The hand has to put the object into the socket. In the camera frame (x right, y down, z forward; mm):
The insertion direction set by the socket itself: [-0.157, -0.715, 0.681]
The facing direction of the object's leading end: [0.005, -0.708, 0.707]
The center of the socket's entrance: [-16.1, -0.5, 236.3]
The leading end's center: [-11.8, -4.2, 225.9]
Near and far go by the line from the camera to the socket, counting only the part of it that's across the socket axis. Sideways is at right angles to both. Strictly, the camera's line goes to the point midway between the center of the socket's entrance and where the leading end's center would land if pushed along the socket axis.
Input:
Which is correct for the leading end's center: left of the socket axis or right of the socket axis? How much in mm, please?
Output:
right, 4.3 mm
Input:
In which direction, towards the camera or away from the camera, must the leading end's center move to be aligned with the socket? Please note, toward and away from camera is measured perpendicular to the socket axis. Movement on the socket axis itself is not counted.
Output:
away
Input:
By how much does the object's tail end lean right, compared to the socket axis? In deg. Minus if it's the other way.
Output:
-9
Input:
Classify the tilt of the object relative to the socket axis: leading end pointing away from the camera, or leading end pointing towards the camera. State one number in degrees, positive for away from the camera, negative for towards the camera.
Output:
2
